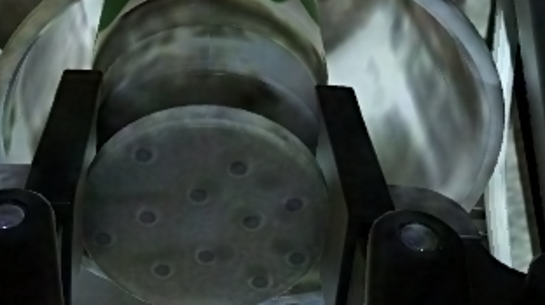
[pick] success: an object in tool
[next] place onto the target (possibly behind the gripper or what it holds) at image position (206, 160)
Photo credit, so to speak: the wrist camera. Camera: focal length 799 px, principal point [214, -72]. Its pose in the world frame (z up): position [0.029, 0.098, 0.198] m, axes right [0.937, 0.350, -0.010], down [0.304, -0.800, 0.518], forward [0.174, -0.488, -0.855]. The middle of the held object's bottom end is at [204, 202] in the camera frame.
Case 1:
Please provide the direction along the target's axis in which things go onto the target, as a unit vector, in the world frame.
[0.00, 0.00, -1.00]

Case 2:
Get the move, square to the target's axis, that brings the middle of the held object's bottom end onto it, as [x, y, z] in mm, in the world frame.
[1.1, -2.7, 0.0]

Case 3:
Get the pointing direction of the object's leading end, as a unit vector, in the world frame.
[0.04, -0.12, -0.99]

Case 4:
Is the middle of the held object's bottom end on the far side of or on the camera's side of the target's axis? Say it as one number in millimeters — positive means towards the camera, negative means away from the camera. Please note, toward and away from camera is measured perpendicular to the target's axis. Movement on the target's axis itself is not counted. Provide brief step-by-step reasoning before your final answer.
Leading end at [204, 202], target at [206, 160]
Gap along the axis ≈ 11.4 mm
Pushed straight on, it lands at [206, 148]
Its miss has a component of 12.1 px towards the camera
Scale that way ≈ 4.12 px/mm
Offset = 12.1 / 4.12 = 2.9 mm
Answer: 2.9

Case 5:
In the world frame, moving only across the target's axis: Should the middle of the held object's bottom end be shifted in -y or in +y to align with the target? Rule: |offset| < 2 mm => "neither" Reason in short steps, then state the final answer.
Move right ≈ 0.2 mm, along [0.94, 0.33, 0.00]
Move away from the camera ≈ 2.9 mm, along [0.33, -0.94, 0.00]
y: 0.2 × 0.33 + 2.9 × -0.94 = -2.7 mm
Answer: -y

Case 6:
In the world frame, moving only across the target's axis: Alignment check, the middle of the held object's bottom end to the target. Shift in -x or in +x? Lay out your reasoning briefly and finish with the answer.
Move right ≈ 0.2 mm, along [0.94, 0.33, 0.00]
Move away from the camera ≈ 2.9 mm, along [0.33, -0.94, 0.00]
x: 0.2 × 0.94 + 2.9 × 0.33 = 1.1 mm
Answer: +x

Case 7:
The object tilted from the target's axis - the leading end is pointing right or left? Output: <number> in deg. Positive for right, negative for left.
0

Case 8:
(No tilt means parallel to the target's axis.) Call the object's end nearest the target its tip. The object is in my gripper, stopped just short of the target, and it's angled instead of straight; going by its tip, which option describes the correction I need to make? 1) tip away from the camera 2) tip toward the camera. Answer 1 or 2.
2

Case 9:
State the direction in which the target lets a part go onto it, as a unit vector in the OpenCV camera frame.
[0.01, -0.52, 0.86]

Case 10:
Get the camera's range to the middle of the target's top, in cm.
14.4 cm

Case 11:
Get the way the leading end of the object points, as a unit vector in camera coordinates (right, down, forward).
[0.00, -0.40, 0.91]

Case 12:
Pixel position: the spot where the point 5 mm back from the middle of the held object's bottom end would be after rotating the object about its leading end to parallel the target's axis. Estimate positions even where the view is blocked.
[204, 228]

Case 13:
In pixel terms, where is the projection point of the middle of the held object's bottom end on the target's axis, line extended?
[205, 214]
